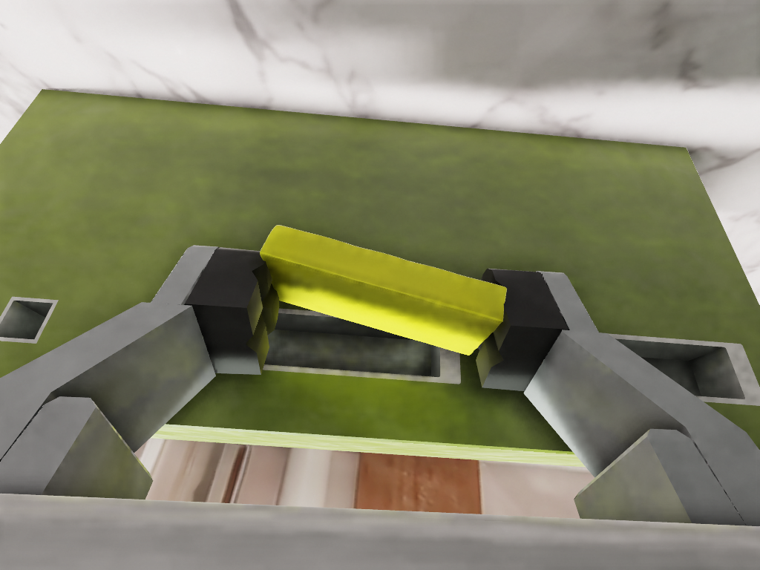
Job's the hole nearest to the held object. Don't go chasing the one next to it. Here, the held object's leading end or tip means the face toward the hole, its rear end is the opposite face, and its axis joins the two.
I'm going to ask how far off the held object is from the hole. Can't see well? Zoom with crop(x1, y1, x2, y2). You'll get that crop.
crop(170, 110, 630, 570)
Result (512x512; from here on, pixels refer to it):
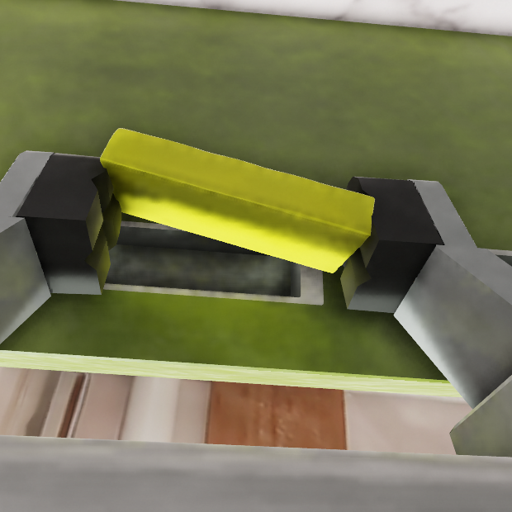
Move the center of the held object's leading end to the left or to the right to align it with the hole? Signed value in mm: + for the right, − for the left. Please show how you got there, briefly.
Leading end at (229, 226), hole at (185, 259)
Gap along the axis ≈ 10.1 mm
Pushed straight in, it lands at (227, 245)
Its miss has a component of 41.4 px to the right
Scale that way ≈ 4.67 px/mm
Offset = 41.4 / 4.67 = 8.9 mm
Answer: -8.9
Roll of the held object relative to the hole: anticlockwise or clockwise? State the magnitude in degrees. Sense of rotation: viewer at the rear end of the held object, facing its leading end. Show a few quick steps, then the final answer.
Across its leading end, its midline runs from (126, 197) to (337, 257)
Matched to the hole, that would run from (119, 217) to (338, 235)
So it's rolled about 12° clockwise
Answer: 12 degrees clockwise
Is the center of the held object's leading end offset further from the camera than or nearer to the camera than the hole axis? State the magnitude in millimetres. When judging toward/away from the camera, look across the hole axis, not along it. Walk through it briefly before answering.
Leading end at (229, 226), hole at (185, 259)
Gap along the axis ≈ 10.1 mm
Pushed straight in, it lands at (227, 245)
Its miss has a component of 13.6 px further from the camera
Scale that way ≈ 4.41 px/mm
Offset = 13.6 / 4.41 = 3.1 mm
Answer: 3.1 mm further
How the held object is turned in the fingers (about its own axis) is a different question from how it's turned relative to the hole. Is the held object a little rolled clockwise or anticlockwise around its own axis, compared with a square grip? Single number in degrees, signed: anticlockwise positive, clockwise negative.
-13
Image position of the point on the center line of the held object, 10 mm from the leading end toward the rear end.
(233, 204)
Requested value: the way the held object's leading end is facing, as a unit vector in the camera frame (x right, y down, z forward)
[-0.07, 0.46, 0.88]
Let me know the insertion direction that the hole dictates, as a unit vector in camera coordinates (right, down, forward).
[-0.06, 0.47, 0.88]
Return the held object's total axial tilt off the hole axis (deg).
1
